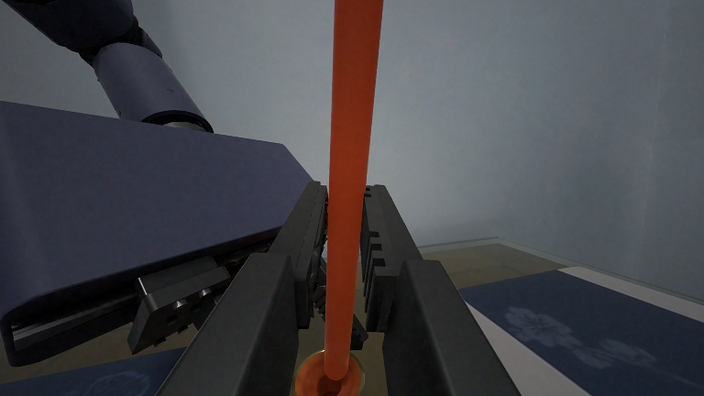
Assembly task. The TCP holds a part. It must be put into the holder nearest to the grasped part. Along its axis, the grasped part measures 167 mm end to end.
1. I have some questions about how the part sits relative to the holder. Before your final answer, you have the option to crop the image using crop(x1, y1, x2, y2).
crop(280, 236, 440, 396)
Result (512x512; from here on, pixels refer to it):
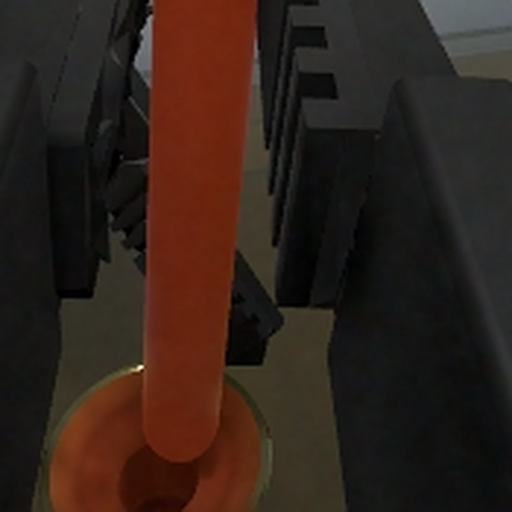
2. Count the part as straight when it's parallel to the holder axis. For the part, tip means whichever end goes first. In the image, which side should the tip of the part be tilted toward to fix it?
Right
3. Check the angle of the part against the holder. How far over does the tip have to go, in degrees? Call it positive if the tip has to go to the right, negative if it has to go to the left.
+3°
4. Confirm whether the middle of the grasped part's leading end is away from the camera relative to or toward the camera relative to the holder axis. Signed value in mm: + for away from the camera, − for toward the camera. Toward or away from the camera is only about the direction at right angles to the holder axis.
-0.7
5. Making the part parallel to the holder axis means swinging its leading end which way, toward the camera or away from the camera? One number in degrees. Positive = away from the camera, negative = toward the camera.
-19
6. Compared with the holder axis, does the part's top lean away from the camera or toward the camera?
toward
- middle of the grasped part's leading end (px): (180, 420)
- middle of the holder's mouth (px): (156, 450)
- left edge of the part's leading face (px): (142, 425)
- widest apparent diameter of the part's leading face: 88 px
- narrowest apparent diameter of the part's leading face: 76 px
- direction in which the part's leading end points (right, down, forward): [-0.07, 0.91, 0.41]
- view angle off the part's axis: 27°
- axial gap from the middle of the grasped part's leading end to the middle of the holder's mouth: 5.0 mm
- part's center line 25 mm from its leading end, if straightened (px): (173, 267)
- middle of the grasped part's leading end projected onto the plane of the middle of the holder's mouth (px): (181, 450)
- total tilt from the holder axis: 19°
